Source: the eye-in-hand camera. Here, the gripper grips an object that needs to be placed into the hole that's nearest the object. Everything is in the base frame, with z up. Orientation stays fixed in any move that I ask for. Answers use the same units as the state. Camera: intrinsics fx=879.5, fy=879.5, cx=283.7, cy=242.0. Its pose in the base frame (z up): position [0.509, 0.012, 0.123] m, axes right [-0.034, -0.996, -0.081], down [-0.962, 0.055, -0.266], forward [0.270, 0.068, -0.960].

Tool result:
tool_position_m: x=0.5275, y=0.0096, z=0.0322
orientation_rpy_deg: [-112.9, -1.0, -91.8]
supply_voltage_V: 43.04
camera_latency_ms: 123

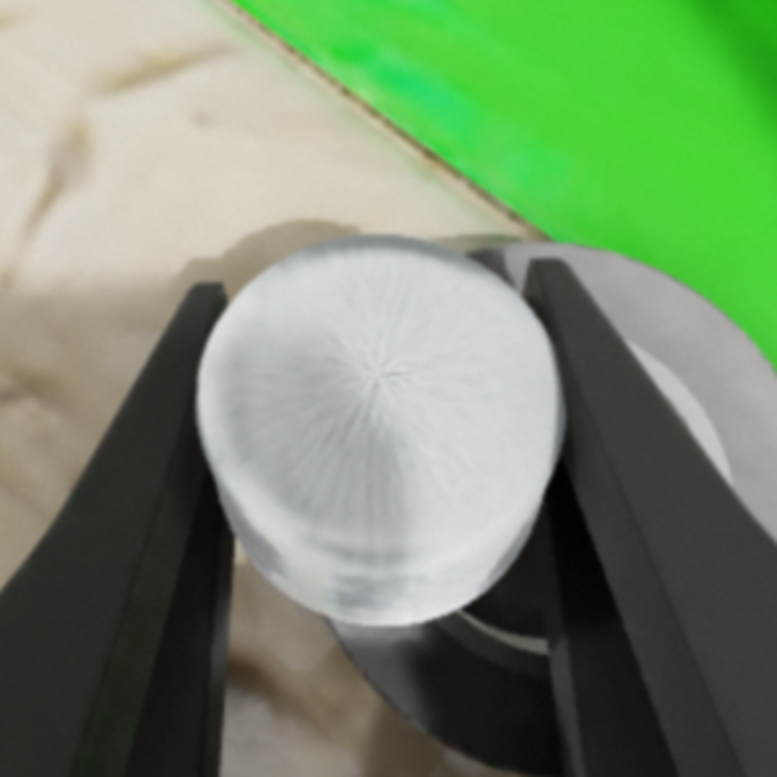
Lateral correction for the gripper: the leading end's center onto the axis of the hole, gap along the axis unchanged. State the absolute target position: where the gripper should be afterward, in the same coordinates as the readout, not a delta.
x=0.5234, y=-0.0093, z=0.0322

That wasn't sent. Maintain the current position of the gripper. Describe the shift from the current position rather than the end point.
x=0.0000, y=0.0000, z=0.0000
